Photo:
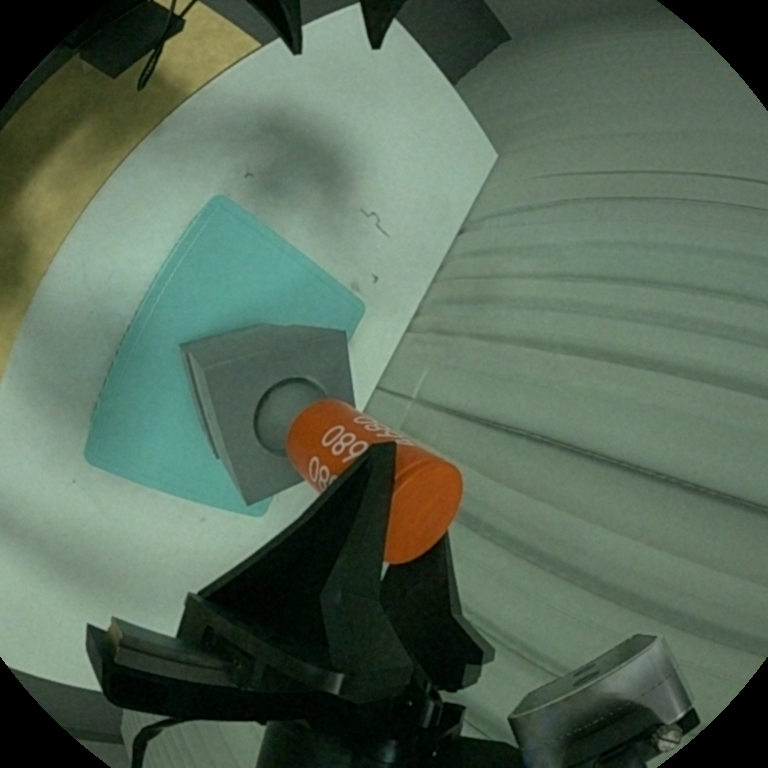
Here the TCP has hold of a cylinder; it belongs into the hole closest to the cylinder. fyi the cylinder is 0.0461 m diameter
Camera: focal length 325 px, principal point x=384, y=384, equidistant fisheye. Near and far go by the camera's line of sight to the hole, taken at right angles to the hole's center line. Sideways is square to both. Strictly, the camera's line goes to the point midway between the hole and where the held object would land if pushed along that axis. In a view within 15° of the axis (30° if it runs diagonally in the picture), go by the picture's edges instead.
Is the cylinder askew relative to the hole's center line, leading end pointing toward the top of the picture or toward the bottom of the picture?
up

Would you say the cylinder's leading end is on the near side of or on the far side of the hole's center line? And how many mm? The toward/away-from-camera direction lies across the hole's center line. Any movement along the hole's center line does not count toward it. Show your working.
Leading end at x=324, y=438, hole at x=293, y=418
Gap along the axis ≈ 25.9 mm
Pushed straight in, it lands at x=303, y=424
Its miss has a component of 11.4 px to the far side
Scale that way ≈ 1.4 px/mm
Offset = 11.4 / 1.4 = 8.1 mm
=> far side, 8.1 mm

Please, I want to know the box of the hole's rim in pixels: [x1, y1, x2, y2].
[253, 377, 329, 457]

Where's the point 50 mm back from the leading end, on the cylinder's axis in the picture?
x=377, y=481

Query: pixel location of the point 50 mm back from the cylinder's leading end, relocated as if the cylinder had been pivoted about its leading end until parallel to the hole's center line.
x=381, y=476
